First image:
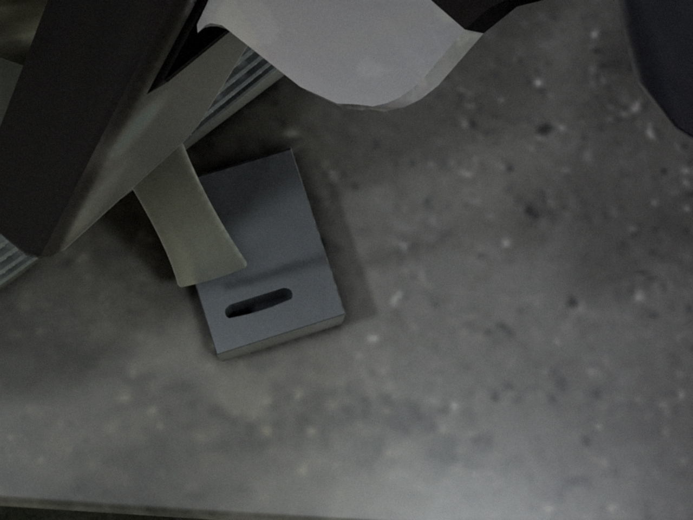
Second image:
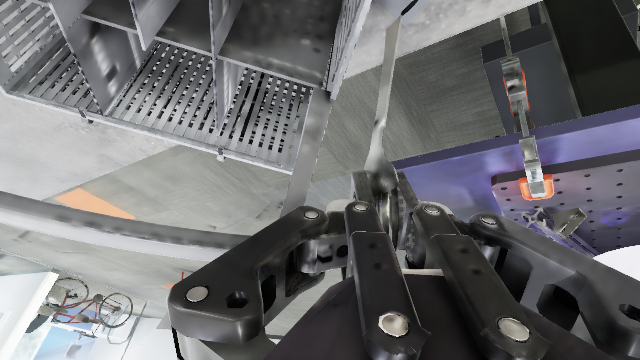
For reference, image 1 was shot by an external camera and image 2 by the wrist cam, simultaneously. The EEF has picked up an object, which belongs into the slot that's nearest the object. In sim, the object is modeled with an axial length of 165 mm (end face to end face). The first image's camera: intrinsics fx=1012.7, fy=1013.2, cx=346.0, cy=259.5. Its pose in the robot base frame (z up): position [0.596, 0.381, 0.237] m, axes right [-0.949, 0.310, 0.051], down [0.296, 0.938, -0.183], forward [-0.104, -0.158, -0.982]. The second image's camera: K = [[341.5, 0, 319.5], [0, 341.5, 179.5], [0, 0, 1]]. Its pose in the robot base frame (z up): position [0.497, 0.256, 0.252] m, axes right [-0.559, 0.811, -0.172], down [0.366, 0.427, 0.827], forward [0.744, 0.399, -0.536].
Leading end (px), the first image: (212, 274)
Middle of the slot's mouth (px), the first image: (258, 303)
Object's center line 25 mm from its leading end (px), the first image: (201, 254)
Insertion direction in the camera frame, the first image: [-0.05, 0.18, 0.98]
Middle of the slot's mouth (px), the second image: (409, 7)
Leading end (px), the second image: (394, 22)
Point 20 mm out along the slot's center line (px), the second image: (408, 24)
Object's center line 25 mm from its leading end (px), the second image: (392, 46)
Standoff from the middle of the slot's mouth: 15.9 mm
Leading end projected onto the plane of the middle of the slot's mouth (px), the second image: (395, 9)
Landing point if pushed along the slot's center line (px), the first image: (218, 286)

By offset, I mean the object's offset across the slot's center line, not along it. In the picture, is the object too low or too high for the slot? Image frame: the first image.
It's too high in the picture.

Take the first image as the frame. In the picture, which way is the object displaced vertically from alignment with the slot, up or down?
Up

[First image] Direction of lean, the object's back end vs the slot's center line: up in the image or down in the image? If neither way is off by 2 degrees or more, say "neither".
neither

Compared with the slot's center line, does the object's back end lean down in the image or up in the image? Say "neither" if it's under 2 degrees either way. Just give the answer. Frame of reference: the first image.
neither

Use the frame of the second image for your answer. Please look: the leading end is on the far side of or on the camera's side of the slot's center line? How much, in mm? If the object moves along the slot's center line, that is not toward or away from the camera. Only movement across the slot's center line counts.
1.3 mm to the far side

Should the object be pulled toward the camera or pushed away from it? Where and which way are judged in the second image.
pulled
